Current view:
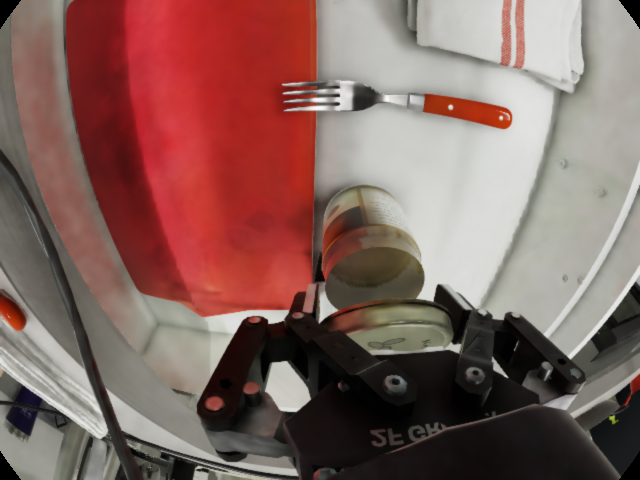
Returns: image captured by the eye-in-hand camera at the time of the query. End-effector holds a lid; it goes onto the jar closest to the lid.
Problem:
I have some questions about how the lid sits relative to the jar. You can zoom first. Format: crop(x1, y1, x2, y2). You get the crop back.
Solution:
crop(280, 200, 490, 410)
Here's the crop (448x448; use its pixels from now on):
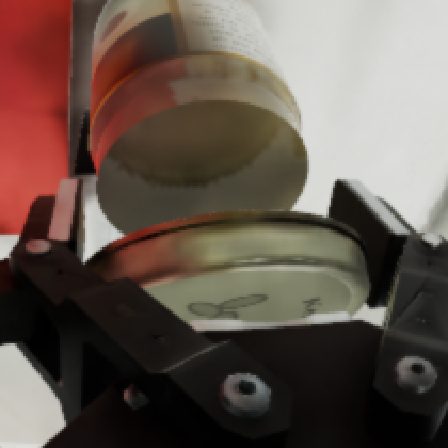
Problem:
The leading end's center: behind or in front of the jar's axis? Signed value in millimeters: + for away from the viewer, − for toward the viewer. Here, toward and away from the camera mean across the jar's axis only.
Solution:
-4.2
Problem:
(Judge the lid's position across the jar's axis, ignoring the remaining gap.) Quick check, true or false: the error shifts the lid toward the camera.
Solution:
True
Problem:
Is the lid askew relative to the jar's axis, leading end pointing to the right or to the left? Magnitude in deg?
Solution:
3° right
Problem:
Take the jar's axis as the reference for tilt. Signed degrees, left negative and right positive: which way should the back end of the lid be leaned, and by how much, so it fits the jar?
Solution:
+3°
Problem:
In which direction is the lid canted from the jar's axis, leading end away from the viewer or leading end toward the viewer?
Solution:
toward
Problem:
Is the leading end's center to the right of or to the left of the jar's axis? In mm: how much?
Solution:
0.8 mm right
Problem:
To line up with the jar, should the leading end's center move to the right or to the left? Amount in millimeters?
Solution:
0.8 mm left
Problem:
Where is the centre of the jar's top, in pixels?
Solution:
(204, 186)
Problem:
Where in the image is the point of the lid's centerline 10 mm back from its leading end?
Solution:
(225, 318)
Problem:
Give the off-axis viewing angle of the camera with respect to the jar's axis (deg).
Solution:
47
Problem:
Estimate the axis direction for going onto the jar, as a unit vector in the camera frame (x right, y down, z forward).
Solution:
[0.03, -0.58, 0.81]
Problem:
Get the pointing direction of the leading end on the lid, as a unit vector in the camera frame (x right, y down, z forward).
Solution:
[0.03, -0.73, 0.68]
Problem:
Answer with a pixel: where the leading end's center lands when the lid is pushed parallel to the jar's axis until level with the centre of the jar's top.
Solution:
(205, 176)
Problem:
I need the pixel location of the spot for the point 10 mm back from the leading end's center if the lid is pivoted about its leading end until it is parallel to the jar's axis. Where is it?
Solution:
(227, 315)
